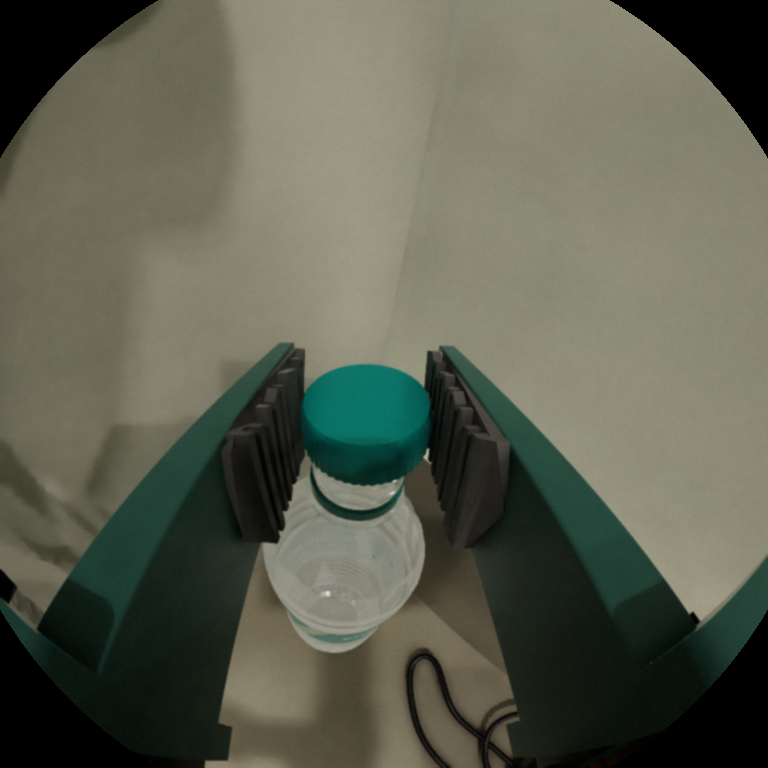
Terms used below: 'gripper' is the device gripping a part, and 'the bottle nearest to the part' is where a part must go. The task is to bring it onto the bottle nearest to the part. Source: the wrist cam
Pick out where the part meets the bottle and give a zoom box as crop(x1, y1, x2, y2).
crop(270, 360, 480, 570)
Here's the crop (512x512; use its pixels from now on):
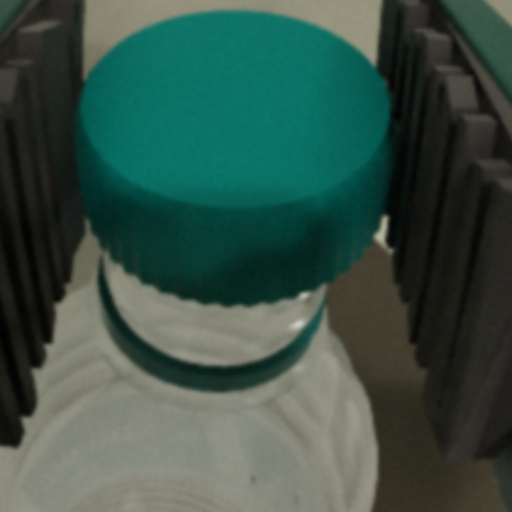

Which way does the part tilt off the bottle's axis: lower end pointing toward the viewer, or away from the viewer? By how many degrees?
away, 1°

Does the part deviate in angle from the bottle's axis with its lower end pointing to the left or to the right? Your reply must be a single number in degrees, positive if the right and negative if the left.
7

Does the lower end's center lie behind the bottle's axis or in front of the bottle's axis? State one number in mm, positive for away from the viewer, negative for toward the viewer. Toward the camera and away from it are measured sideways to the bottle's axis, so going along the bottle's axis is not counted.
-4.6

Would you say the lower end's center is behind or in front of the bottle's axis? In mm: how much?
in front, 4.6 mm

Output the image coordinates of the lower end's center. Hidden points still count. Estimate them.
(234, 182)

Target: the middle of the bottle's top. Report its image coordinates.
(223, 219)

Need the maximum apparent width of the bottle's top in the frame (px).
234 px

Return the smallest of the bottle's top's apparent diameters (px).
172 px

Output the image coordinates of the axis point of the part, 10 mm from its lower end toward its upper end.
(235, 109)

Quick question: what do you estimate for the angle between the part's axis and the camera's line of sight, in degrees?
44°

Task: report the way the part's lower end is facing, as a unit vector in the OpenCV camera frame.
[-0.04, 0.81, 0.59]

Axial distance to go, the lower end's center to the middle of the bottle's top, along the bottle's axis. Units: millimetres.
11.1 mm

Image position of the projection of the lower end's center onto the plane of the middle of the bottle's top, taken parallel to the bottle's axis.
(222, 249)

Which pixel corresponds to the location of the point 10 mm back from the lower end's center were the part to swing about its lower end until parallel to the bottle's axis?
(248, 109)
